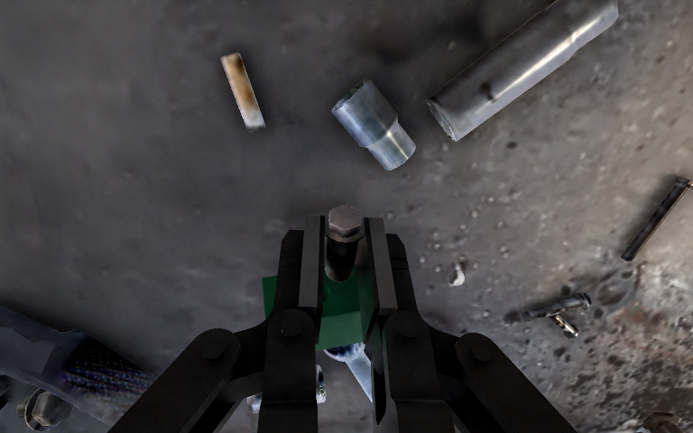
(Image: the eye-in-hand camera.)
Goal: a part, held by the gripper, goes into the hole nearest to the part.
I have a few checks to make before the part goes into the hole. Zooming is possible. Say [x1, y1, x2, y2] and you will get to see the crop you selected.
[230, 180, 390, 340]
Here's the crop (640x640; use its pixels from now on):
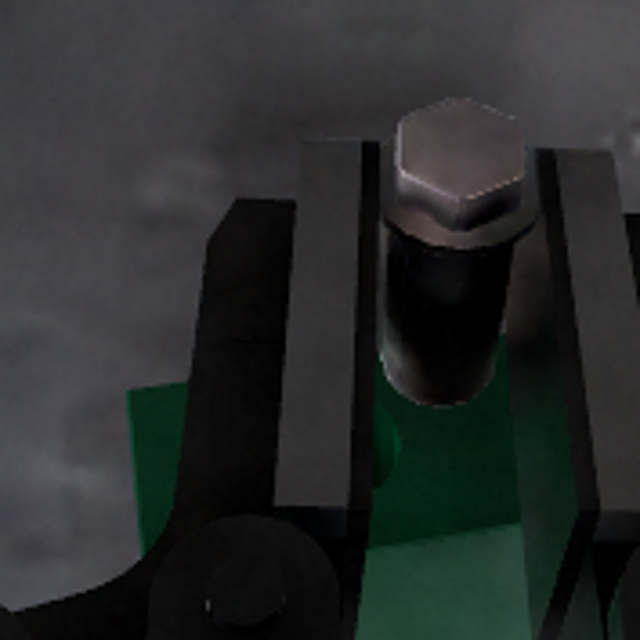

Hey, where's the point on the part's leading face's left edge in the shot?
[380, 356]

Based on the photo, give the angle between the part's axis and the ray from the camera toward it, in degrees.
35°

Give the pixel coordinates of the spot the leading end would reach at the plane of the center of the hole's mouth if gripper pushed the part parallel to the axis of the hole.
[430, 432]

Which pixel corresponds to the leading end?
[438, 360]

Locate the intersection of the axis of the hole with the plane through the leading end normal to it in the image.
[338, 372]

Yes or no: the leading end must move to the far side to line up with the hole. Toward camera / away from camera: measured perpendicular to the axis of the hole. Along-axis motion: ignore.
No

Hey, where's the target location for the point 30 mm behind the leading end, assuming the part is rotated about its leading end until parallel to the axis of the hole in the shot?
[461, 161]

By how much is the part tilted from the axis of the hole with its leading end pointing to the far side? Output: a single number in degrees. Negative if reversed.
-3

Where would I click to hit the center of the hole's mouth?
[337, 444]

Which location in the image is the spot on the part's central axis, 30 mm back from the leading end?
[462, 146]
